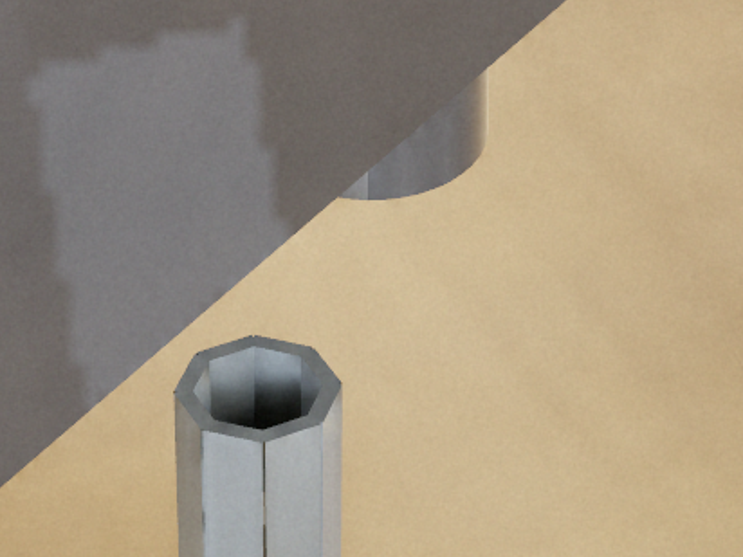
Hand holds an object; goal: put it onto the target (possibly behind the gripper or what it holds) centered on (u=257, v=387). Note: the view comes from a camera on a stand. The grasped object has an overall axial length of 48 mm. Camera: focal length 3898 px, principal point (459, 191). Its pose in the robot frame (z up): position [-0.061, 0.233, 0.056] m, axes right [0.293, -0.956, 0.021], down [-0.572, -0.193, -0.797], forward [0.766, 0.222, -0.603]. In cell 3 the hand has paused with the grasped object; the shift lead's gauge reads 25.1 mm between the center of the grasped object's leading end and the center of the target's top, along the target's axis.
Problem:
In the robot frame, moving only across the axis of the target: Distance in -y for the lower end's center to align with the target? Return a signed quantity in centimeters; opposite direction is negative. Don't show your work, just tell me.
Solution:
-0.83
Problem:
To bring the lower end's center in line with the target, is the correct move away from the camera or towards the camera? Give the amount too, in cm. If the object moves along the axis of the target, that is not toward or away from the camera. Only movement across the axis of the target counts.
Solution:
Away, 0.05 cm
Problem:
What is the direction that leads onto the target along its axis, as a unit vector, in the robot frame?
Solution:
[0.00, 0.00, -1.00]
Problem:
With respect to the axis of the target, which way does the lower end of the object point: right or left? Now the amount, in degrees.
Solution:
Right, 1 degree
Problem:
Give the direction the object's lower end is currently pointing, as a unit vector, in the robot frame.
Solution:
[0.02, -0.01, -1.00]
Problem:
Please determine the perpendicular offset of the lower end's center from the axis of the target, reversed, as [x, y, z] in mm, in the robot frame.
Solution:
[-2.3, 8.3, 0.0]
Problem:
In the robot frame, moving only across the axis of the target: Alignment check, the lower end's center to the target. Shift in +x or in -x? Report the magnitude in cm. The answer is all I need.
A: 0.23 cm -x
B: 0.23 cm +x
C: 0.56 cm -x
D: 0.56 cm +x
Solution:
A
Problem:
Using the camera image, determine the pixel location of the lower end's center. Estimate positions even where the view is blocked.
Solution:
(371, 128)
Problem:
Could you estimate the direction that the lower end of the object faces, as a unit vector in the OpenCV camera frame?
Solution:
[-0.01, 0.79, 0.62]
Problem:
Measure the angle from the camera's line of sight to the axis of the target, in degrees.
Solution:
50 degrees
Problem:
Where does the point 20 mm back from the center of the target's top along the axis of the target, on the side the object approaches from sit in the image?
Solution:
(255, 180)
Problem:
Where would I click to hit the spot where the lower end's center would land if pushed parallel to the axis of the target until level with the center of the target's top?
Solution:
(369, 391)
